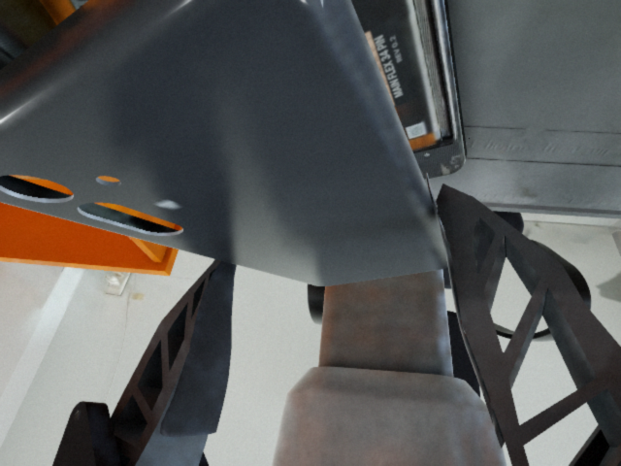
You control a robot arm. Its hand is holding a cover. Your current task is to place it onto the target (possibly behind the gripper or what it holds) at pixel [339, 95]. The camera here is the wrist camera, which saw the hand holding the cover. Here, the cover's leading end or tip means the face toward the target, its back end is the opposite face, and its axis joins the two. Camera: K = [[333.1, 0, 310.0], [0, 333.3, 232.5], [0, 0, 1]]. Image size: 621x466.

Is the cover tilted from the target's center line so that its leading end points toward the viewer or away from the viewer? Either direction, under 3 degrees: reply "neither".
toward

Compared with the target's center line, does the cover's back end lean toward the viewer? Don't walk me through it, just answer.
no

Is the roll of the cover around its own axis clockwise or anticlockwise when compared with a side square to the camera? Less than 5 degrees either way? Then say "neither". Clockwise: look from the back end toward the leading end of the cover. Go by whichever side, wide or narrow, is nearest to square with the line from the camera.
anticlockwise

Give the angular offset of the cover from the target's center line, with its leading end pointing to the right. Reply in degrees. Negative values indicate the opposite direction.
-10.1

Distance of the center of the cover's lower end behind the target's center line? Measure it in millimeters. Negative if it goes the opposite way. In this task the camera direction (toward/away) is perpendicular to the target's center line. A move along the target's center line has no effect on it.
10.0

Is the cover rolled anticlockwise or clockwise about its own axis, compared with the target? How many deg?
0.5 degrees anticlockwise
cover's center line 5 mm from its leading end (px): x=314, y=240
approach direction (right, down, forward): [0.10, -0.86, 0.50]
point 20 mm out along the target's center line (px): x=336, y=131
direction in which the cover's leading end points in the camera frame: [-0.07, -0.95, 0.31]
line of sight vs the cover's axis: 70.6 degrees
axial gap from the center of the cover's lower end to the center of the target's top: 54.7 mm
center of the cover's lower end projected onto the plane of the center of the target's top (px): x=326, y=115
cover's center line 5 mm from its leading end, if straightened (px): x=312, y=239
